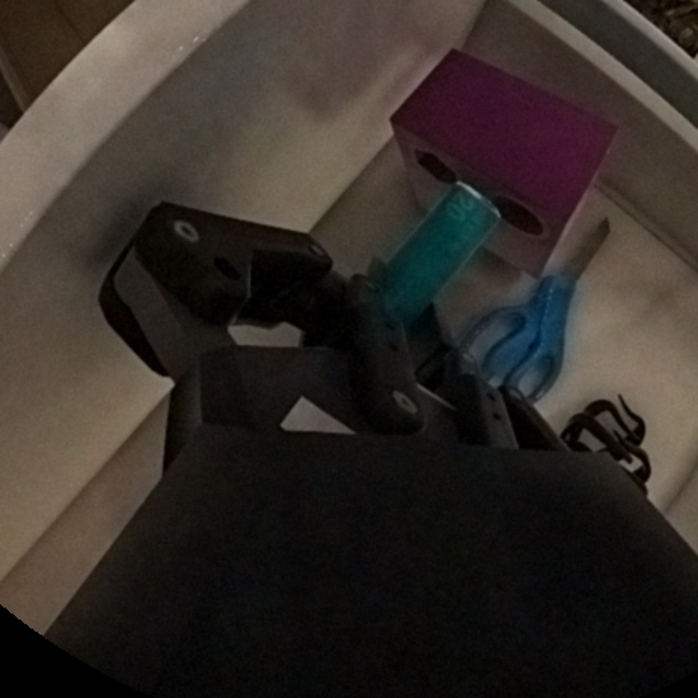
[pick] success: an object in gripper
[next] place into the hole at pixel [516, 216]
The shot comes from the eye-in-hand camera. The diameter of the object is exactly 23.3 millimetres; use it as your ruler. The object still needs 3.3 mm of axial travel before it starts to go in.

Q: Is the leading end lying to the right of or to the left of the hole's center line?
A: Left

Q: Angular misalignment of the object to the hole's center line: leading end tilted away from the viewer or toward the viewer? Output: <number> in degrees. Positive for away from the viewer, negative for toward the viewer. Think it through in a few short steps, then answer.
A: If it were straight, the object would be seen about 71° from end-on
It's seen about 84° from end-on
Its tail end leans 84 - 71 = 13° away from the viewer, so its leading end points toward the viewer
Final answer: -13

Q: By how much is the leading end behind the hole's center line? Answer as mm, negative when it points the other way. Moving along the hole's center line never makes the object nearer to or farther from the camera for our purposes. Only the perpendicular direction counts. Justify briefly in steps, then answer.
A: Leading end at (480, 197), hole at (516, 216)
Gap along the axis ≈ 3.3 mm
Pushed straight in, it lands at (484, 190)
Its miss has a component of 2.5 px toward the viewer
Scale that way ≈ 0.89 px/mm
Offset = 2.5 / 0.89 = 2.8 mm
Final answer: -2.8
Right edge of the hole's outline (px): (541, 233)
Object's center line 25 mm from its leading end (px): (439, 247)
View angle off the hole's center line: 70°
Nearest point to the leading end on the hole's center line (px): (511, 222)
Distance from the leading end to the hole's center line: 16.4 mm
